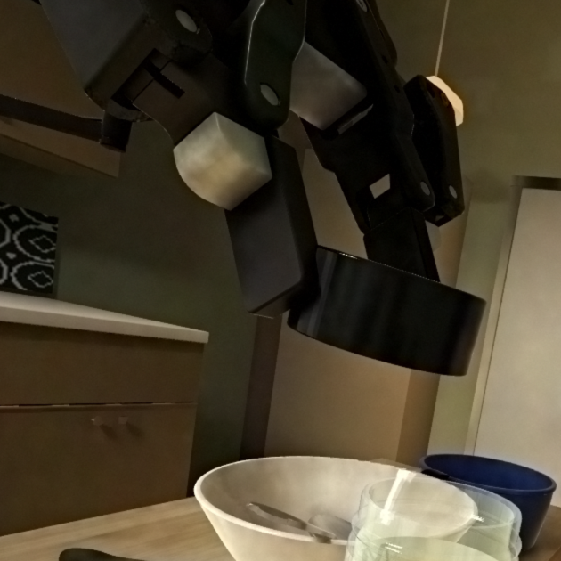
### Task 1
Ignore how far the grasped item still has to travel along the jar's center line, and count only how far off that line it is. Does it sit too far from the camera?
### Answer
Yes.
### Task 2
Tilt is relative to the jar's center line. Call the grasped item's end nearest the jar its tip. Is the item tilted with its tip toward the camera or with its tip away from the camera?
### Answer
It's tilted 4.9° with its tip away from the camera.
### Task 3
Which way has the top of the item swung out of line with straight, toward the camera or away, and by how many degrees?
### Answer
Toward the camera, 4.9°
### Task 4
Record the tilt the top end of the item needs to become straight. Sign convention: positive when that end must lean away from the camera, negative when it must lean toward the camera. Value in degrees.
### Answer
4.9°
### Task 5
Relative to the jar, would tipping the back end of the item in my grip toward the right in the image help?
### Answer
No
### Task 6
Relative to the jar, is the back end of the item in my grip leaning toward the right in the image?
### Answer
Yes
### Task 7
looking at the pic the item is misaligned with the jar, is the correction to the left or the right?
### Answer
to the right
